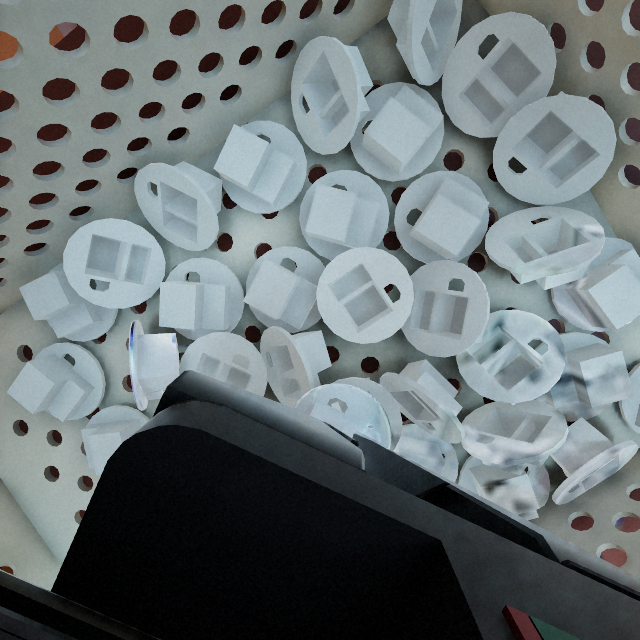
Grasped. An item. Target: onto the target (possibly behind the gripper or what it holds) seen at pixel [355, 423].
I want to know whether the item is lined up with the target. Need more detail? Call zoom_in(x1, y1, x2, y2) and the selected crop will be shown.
zoom_in(230, 340, 440, 550)
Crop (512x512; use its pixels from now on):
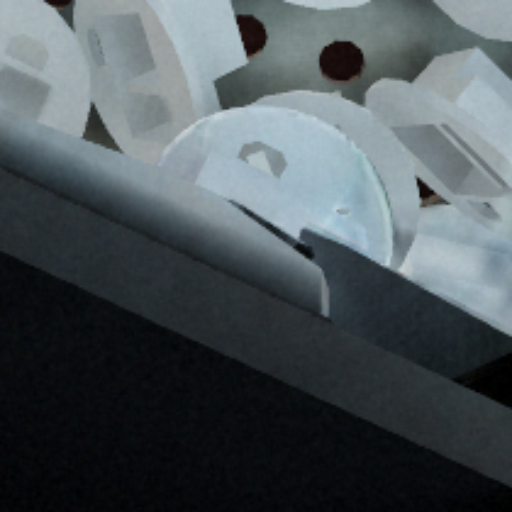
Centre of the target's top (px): (304, 204)
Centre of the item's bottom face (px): (265, 220)
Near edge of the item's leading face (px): (272, 102)
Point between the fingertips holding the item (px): (222, 267)
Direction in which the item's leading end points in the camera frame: [0.12, -0.18, 0.98]
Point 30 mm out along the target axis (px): (303, 306)
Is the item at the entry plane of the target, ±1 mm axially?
No
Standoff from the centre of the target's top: 12 mm
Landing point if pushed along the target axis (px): (269, 187)
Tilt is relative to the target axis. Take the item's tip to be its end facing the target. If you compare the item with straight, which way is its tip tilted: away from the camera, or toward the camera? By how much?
Toward the camera, 4 degrees
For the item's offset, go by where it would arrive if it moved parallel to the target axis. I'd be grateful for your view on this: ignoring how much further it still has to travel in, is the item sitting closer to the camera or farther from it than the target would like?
closer
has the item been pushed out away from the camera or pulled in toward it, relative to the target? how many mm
pulled in toward the camera, 2 mm
